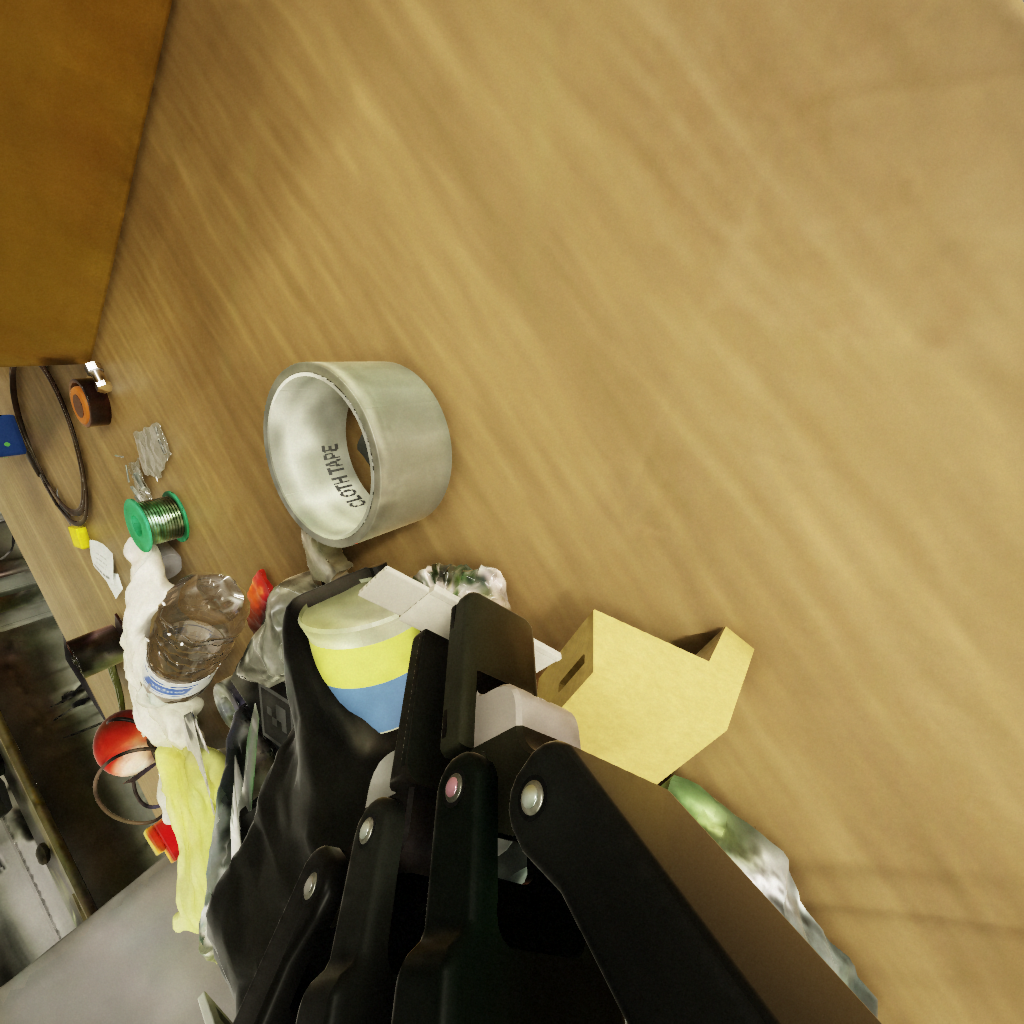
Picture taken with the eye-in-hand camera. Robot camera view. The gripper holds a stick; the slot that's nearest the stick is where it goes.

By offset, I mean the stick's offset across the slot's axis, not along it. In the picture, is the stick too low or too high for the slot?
It's too low in the picture.
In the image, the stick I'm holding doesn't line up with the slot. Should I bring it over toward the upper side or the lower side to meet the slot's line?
upper
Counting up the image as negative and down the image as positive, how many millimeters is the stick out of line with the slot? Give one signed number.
+1.6 mm
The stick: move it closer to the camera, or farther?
Farther
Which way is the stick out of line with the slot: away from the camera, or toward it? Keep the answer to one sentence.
It is out of line toward the camera.
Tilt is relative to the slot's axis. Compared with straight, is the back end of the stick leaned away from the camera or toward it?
Toward the camera
